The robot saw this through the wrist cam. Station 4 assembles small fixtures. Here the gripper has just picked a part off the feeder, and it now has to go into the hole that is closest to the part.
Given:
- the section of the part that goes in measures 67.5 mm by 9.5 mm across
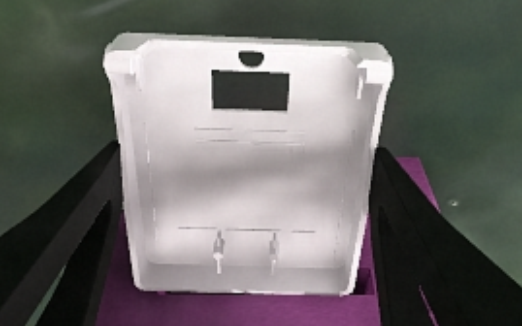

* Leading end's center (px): [245, 280]
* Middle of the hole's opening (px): [267, 280]
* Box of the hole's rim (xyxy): [156, 266, 375, 295]
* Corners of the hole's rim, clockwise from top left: [163, 266], [370, 267], [375, 295], [156, 293]
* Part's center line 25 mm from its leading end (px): [246, 226]
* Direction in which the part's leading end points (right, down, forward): [-0.05, 0.87, 0.48]
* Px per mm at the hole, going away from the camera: 2.7
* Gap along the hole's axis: 1 mm
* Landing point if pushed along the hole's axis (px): [245, 282]

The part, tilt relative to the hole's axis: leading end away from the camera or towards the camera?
Away

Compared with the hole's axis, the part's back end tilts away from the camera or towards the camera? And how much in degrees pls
3.9° towards

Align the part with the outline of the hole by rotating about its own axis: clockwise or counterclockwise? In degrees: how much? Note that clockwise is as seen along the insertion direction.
0.4° counterclockwise

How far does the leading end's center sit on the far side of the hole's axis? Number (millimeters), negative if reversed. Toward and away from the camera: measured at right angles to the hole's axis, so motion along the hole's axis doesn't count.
-1

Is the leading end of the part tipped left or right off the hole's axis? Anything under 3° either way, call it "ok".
ok

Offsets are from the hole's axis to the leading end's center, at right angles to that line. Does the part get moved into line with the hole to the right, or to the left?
right

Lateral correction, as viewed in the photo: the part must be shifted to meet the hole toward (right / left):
Right
